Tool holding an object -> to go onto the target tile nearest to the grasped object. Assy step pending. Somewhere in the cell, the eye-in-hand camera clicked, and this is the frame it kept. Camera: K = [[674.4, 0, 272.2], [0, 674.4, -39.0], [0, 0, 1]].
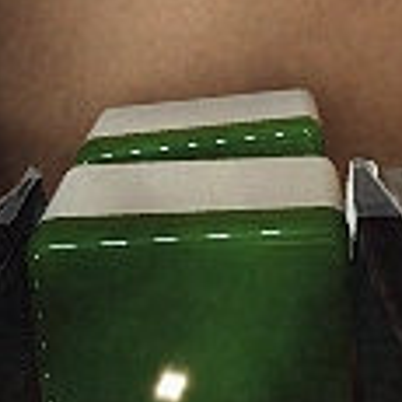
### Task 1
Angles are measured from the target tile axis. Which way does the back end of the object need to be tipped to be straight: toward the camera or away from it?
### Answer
The back end needs to be tipped toward the camera.

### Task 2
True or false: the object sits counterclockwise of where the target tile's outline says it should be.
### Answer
False.

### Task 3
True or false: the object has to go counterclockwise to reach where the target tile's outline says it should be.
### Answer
True.
